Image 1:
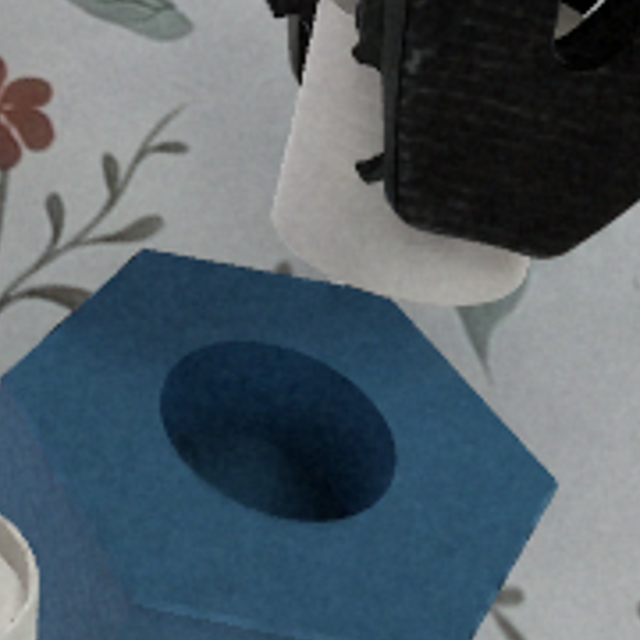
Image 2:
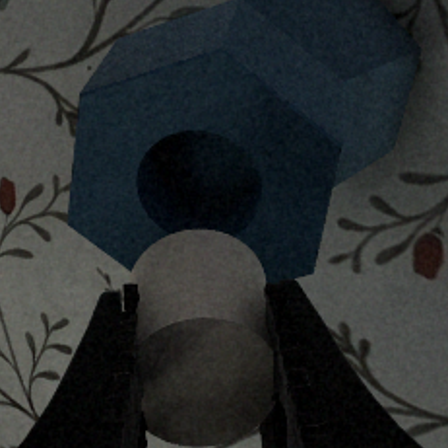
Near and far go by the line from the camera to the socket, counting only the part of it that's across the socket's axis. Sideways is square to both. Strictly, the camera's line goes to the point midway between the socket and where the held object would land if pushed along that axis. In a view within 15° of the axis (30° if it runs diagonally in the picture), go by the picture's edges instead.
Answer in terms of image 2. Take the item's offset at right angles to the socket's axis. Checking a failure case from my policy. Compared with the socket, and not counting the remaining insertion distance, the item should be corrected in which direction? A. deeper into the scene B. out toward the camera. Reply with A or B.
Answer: B
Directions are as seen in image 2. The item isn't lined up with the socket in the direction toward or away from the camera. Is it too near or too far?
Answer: Too far
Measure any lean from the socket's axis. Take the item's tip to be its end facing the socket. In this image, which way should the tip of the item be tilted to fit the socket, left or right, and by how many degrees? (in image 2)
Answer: Right, 9.9 degrees
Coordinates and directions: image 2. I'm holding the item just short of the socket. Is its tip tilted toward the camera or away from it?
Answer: Away from the camera.
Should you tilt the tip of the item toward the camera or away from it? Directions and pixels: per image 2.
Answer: toward
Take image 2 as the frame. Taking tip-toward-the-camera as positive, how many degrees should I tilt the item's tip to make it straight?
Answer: 4.0 degrees
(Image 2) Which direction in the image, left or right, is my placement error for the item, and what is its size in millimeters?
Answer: Right, 4.1 mm
